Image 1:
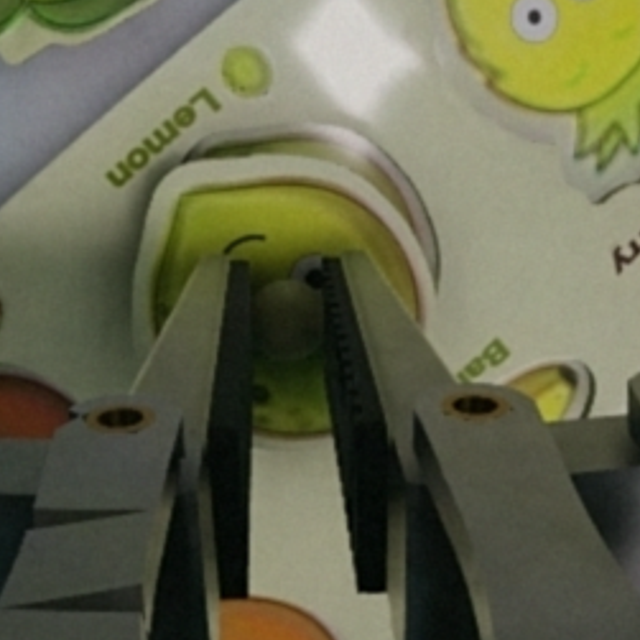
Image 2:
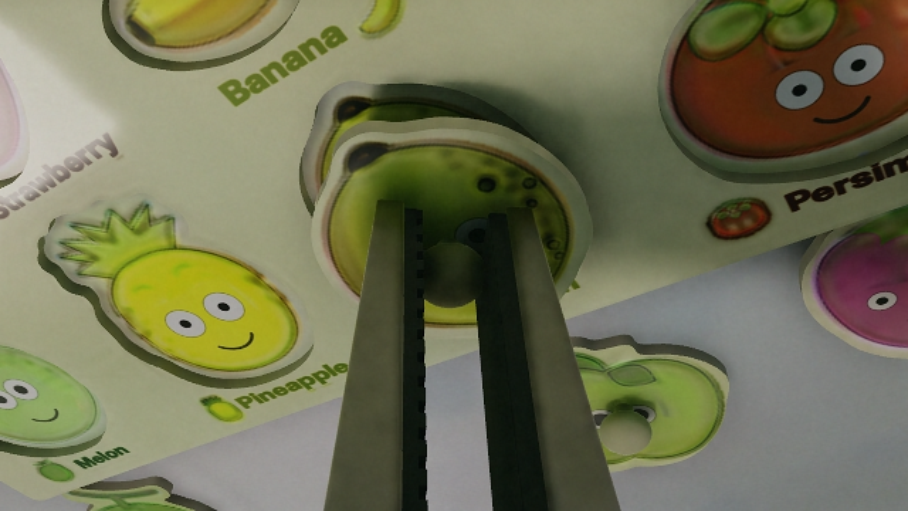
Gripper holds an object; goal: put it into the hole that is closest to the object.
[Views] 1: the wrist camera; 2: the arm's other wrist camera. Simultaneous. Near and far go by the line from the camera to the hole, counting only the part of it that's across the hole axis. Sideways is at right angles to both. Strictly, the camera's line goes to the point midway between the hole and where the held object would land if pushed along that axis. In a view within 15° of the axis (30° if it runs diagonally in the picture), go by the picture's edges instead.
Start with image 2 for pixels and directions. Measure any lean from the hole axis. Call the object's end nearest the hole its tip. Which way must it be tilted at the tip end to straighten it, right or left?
right

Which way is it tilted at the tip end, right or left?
left

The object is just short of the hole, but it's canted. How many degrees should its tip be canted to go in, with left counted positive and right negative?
-6°

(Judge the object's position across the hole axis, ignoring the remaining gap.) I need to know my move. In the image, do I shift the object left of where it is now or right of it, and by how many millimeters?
Left of it, 4.9 mm

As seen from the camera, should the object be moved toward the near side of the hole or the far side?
far

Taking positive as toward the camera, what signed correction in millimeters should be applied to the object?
-2.7 mm

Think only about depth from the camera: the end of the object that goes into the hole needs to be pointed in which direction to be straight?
Toward the camera

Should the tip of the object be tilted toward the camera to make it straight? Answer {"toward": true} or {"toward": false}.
{"toward": true}

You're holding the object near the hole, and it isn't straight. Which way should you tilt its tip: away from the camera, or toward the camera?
toward
